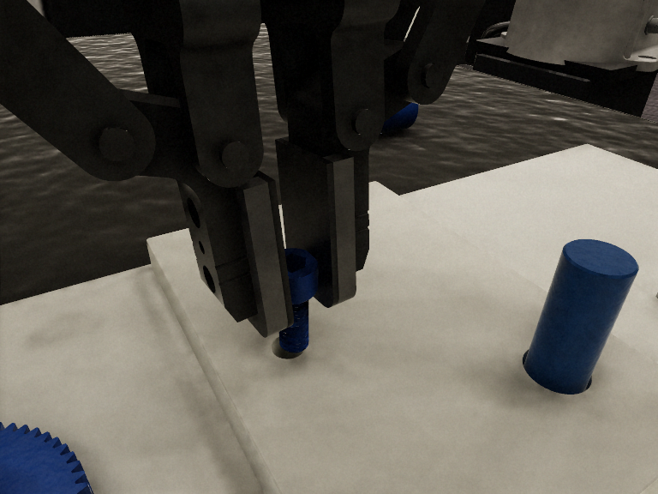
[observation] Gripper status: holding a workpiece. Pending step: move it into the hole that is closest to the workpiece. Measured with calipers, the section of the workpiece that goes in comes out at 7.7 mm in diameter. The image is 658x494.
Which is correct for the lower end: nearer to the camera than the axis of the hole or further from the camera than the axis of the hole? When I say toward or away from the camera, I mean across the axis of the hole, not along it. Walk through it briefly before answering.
Lower end at (294, 342), hole at (288, 346)
Gap along the axis ≈ 4.3 mm
Pushed straight in, it lands at (294, 354)
Its miss has a component of 8.8 px nearer to the camera
Scale that way ≈ 2.66 px/mm
Offset = 8.8 / 2.66 = 3.3 mm
Answer: nearer
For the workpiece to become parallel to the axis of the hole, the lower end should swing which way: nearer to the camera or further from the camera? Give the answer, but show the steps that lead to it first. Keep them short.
If it were straight, the workpiece would be seen about 46° from end-on
It's seen about 44° from end-on
Its top leans 46 - 44 = 2° nearer to the camera, so its lower end points further from the camera
Answer: nearer
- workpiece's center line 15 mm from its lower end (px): (293, 299)
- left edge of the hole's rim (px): (271, 346)
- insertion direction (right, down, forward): [-0.02, 0.84, 0.54]
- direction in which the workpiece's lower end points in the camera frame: [-0.02, 0.82, 0.57]
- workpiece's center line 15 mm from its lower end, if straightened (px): (293, 298)
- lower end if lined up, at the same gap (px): (287, 334)
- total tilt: 2°
